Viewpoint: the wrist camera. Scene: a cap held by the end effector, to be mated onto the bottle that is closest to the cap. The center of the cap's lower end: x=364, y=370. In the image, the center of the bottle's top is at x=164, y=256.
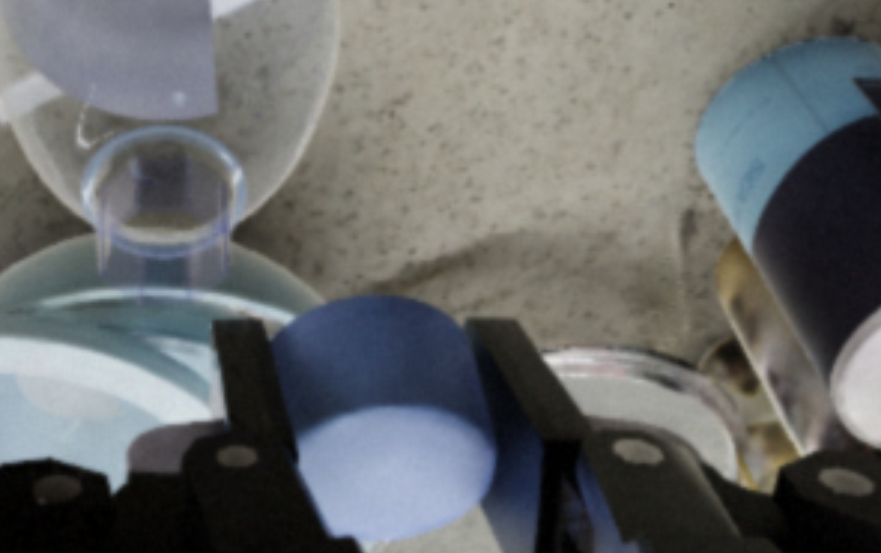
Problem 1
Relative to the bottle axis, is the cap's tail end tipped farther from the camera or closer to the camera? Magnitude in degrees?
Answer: farther, 1°
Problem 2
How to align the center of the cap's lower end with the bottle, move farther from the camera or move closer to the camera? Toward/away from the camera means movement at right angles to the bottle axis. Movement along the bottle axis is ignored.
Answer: farther
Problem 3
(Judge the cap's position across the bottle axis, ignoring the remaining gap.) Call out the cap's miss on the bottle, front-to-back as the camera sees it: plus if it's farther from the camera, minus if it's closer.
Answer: -11.6 mm
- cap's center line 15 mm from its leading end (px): x=380, y=456
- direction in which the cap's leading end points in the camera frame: [-0.01, -0.65, 0.76]
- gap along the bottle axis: 41.1 mm
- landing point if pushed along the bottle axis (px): x=332, y=189
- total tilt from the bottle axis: 1°
